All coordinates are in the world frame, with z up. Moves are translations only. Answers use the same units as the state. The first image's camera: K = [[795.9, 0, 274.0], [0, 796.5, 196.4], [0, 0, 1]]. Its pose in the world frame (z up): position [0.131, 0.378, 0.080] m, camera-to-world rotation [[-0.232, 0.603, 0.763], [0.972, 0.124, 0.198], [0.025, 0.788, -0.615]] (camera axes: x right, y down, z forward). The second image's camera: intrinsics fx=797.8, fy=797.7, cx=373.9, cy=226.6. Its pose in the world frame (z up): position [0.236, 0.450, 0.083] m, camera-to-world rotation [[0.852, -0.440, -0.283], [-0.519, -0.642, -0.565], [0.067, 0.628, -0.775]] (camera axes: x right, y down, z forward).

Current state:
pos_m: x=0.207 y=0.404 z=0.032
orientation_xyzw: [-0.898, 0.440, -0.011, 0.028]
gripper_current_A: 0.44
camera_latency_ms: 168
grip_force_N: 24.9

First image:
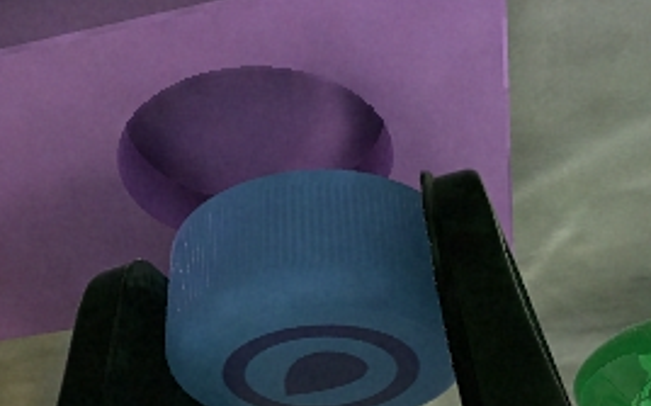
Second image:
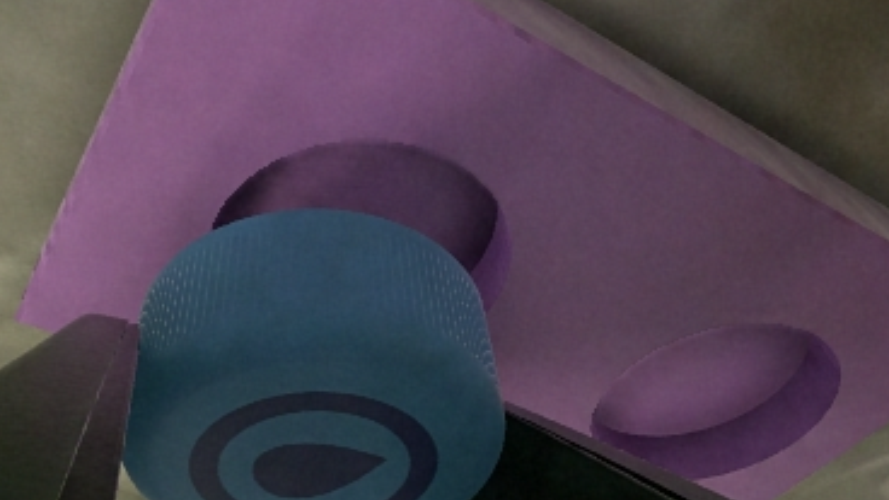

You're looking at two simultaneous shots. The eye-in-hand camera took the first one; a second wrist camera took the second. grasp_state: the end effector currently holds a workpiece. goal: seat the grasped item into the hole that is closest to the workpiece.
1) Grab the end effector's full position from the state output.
x=0.207 y=0.404 z=0.032

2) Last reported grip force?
24.9 N

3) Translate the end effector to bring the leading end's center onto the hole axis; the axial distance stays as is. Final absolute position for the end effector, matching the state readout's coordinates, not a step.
x=0.209 y=0.398 z=0.032
